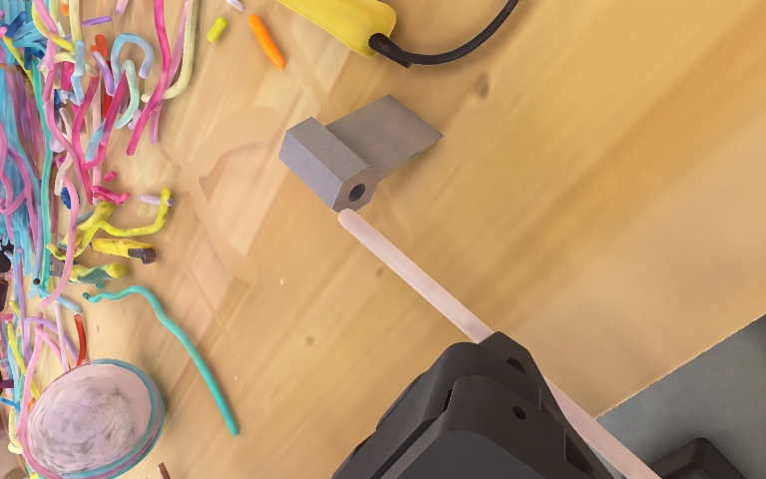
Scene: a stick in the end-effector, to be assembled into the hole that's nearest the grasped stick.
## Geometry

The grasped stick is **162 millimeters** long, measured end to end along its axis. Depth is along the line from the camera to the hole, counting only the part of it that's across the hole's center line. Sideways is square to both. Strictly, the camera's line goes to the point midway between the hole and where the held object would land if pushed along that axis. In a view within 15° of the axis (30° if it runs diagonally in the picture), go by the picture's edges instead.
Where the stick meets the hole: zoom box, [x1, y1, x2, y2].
[260, 130, 390, 260]
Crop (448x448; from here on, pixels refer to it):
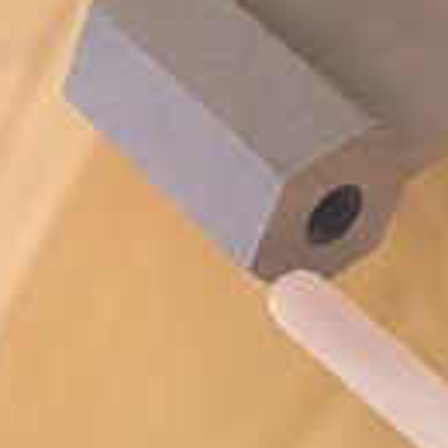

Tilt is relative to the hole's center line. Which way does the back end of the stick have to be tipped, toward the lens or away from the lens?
Toward the lens

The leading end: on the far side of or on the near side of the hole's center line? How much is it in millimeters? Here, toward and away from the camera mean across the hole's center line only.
near side, 5 mm

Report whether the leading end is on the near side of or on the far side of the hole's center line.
near side
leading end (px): [279, 283]
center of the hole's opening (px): [334, 215]
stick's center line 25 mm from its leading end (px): [431, 415]
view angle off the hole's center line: 59 deg
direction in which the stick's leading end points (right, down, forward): [-0.73, -0.64, 0.25]
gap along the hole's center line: 4 mm
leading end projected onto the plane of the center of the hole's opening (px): [258, 262]
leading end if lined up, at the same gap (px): [356, 235]
